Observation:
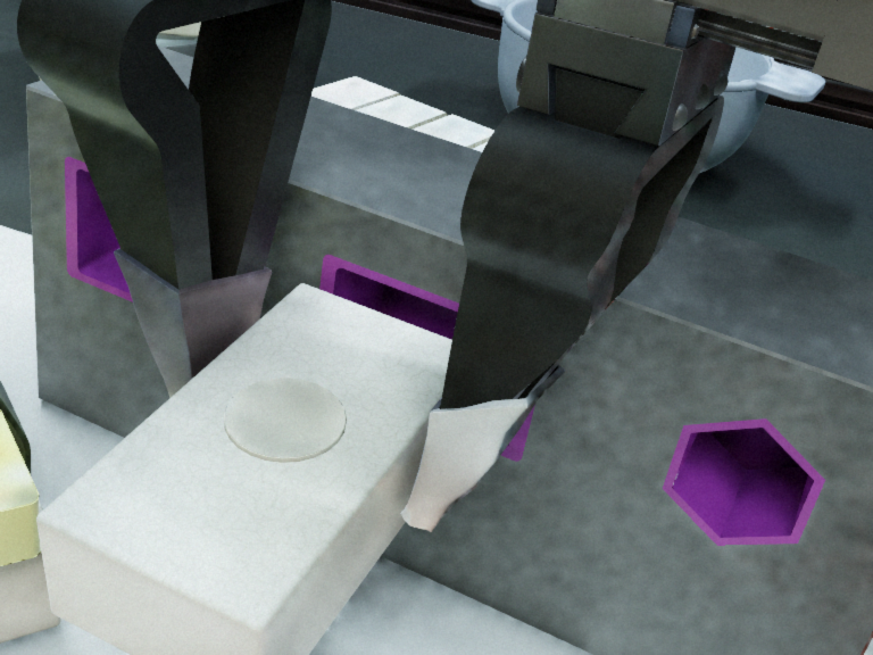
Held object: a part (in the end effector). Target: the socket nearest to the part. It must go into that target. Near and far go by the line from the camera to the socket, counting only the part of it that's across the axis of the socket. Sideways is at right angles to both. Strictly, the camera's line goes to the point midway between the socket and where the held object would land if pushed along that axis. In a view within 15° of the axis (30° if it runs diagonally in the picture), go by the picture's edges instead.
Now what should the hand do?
Swing the part's back end 3° up in the image and 5° toward the camera, pivoting on its leading end. Move the part 5 mm down in the image and 2 mm toward the camera. Then guide it straight in.

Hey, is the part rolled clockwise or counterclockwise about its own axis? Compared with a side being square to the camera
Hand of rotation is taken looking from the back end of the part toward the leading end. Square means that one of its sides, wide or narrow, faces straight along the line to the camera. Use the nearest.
Counterclockwise

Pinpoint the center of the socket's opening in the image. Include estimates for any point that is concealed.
(422, 358)

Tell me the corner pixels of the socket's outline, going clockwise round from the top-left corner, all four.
(336, 266), (534, 340), (507, 450), (323, 373)

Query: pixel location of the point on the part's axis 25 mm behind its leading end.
(317, 434)

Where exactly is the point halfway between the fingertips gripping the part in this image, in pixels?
(317, 466)

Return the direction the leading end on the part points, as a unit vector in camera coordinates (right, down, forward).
[0.44, -0.50, 0.75]

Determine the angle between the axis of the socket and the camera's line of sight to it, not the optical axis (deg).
38

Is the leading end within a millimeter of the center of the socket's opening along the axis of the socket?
No

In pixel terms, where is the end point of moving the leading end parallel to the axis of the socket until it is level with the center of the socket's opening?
(398, 346)
